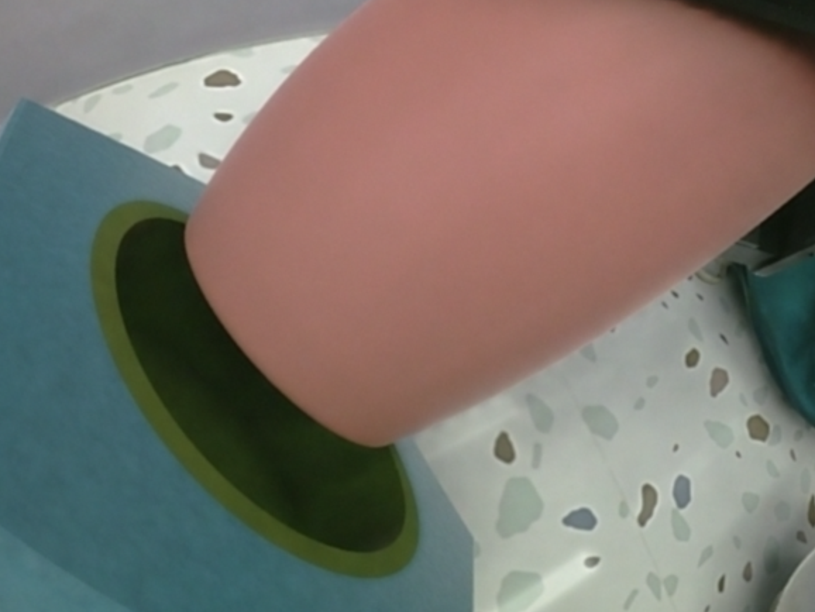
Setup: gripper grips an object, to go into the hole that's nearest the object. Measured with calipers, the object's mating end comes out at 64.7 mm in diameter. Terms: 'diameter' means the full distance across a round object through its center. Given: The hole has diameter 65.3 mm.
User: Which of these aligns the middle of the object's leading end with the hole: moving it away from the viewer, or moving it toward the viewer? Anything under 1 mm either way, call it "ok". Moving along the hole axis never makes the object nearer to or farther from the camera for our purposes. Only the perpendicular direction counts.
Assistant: Toward

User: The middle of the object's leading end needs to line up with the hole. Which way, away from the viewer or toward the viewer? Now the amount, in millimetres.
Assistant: Toward, 8 mm

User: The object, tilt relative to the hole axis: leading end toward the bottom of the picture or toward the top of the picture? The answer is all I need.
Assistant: Down

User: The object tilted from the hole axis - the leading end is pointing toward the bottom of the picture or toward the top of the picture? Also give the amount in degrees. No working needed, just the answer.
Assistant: Down, 2°

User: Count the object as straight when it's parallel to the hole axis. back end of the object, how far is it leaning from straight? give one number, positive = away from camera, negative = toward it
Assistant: +2°

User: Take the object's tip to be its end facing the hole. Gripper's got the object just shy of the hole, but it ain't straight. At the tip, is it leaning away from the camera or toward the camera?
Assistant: Toward
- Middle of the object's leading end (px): [289, 330]
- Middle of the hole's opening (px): [278, 370]
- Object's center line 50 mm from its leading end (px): [513, 148]
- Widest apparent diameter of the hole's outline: 411 px
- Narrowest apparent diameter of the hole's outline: 163 px
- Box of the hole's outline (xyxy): [115, 217, 405, 552]
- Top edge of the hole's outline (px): [160, 217]
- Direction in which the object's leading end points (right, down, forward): [-0.77, 0.63, 0.05]
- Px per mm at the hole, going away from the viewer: 2.2
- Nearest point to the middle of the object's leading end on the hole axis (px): [293, 357]
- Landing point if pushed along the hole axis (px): [275, 342]
